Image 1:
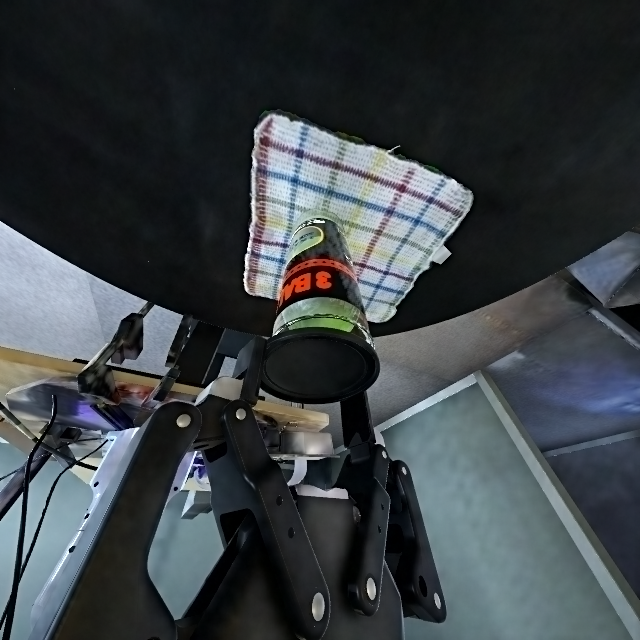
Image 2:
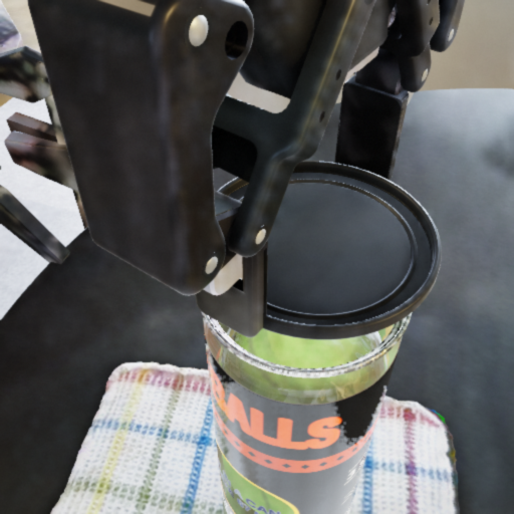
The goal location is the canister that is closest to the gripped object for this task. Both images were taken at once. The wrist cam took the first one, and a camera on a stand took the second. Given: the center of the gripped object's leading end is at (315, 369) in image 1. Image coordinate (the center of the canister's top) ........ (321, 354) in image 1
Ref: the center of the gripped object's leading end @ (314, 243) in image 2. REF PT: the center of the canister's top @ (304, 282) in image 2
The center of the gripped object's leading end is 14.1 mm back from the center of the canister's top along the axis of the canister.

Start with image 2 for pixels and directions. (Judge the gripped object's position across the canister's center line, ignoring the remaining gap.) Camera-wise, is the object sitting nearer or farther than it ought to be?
farther
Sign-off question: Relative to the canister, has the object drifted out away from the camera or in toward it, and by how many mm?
Out away from the camera, 5 mm
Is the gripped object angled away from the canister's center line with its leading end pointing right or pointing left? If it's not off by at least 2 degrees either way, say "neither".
neither
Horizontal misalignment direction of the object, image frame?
right
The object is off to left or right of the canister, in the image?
Right
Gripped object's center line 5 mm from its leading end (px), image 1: (315, 375)
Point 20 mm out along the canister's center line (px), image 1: (322, 379)
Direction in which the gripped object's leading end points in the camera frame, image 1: [-0.02, -0.70, 0.72]
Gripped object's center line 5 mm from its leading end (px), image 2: (315, 232)
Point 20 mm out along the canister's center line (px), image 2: (308, 240)
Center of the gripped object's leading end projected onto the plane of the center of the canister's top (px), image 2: (311, 272)
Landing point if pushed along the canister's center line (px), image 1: (315, 351)
